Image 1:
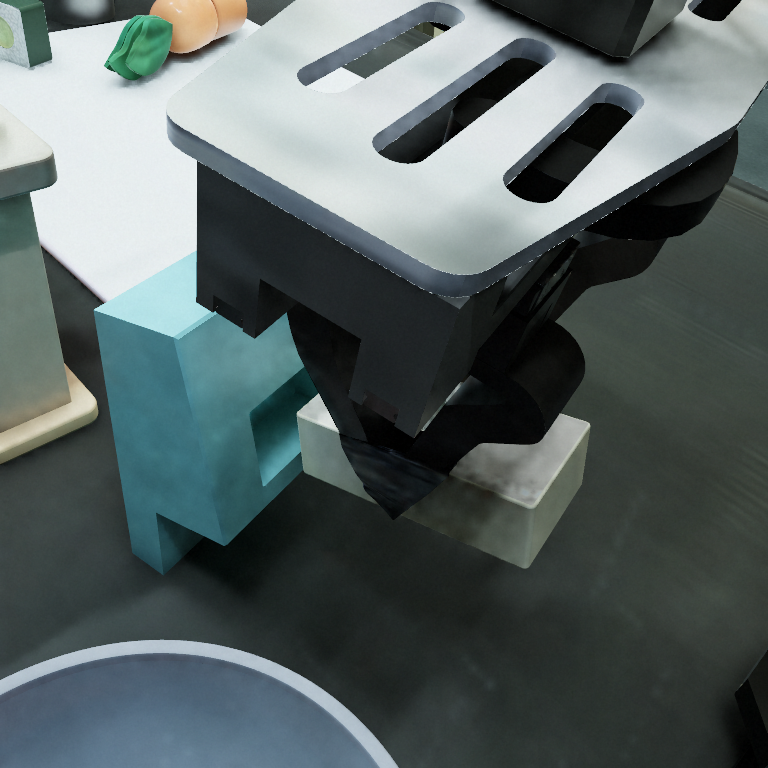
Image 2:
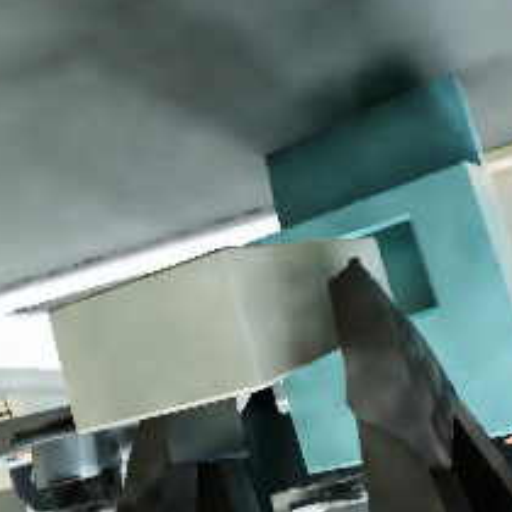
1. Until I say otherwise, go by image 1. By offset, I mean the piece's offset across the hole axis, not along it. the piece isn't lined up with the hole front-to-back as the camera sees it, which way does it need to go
forward, toward the camera
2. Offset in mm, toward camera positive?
-2.9 mm
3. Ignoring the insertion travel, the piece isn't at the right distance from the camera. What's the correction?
Bring it closer to the camera.
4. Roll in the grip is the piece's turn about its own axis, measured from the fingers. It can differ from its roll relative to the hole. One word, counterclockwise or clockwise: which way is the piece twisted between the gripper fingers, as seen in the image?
clockwise
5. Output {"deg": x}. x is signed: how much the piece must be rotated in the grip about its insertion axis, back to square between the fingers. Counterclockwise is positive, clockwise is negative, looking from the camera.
{"deg": 5.6}
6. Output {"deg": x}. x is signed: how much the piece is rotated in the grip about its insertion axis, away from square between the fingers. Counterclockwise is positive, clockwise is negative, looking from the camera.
{"deg": -5.6}
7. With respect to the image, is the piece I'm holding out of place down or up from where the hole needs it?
up
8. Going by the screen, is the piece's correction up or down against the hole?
The correction is down on the screen.
